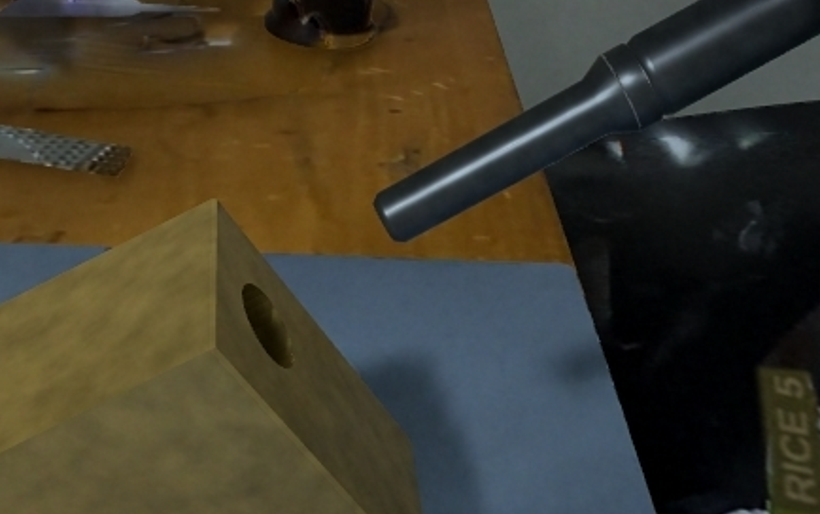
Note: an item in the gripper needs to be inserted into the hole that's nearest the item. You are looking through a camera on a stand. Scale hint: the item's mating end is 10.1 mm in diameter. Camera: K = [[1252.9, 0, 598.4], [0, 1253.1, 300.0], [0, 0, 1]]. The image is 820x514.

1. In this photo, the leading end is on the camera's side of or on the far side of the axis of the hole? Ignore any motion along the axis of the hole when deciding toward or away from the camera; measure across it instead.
far side
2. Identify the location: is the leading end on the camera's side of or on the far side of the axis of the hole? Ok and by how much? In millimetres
far side, 2 mm
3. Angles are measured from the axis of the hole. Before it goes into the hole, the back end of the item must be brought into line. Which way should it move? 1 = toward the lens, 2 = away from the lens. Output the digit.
1
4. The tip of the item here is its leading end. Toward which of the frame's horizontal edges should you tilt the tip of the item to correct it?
Toward the top edge
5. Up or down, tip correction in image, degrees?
Up 2°
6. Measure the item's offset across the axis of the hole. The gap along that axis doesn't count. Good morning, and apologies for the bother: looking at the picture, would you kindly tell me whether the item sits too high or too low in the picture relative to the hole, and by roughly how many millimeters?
Too high, by 5 mm
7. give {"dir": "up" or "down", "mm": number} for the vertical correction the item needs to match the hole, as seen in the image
{"dir": "down", "mm": 5}
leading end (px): [383, 222]
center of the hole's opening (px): [268, 325]
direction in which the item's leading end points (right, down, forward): [-0.88, 0.48, -0.02]
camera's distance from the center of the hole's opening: 15.0 cm
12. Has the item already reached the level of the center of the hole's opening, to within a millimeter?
no
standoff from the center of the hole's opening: 17 mm
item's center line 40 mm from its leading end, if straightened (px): [696, 67]
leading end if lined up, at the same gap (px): [400, 261]
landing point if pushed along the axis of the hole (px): [253, 286]
